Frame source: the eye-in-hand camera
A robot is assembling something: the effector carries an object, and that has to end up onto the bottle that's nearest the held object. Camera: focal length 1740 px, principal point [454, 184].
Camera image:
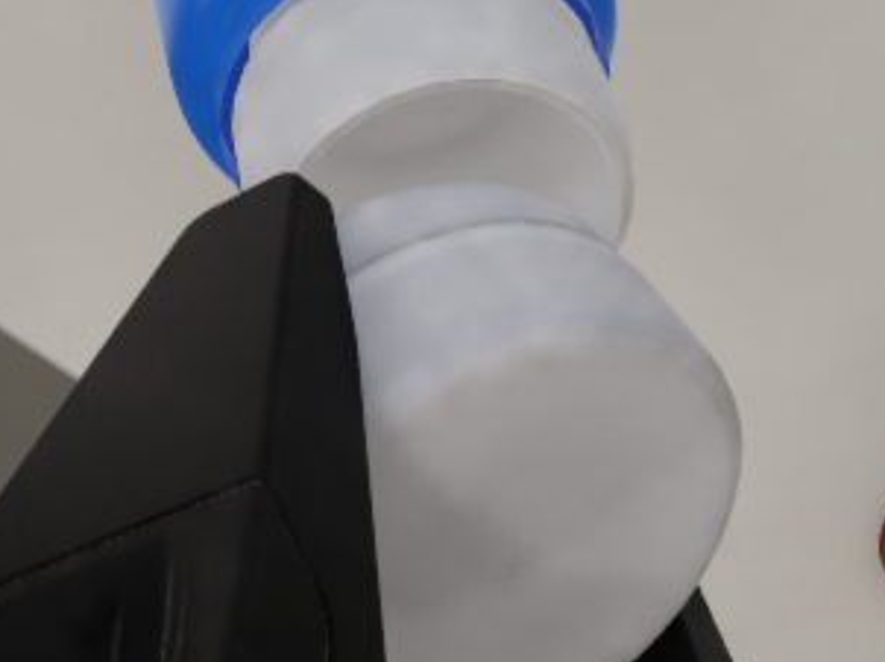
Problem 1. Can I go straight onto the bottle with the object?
No. Swing the object's rear end 16° left and 5° away from the camera, pivoting on its leading end. Move the object 7.8 mm right and 2.4 mm toward the camera. Then guide it straight on.
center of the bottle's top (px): [452, 224]
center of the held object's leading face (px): [402, 399]
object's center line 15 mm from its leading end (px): [488, 513]
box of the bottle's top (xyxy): [264, 71, 633, 358]
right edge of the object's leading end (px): [618, 290]
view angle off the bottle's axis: 42°
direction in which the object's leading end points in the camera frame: [-0.44, -0.47, 0.76]
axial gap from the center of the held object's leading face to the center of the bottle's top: 15.9 mm
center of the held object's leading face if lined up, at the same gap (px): [491, 353]
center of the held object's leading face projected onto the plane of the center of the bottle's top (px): [370, 268]
